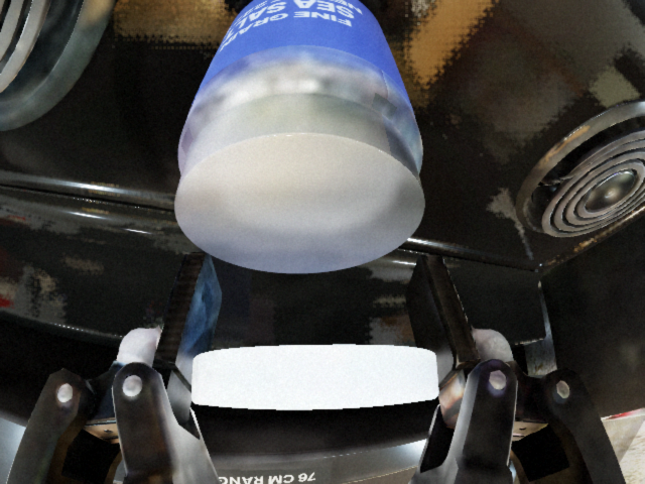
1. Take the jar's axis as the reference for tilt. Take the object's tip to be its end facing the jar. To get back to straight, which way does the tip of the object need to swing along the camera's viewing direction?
Toward the camera
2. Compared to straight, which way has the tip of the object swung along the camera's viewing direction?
Away from the camera
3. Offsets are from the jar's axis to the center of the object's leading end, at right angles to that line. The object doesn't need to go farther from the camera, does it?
No, it doesn't.
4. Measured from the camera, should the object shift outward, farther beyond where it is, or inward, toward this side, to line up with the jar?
Inward
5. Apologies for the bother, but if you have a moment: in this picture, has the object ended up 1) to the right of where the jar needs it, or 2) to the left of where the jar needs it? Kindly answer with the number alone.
1
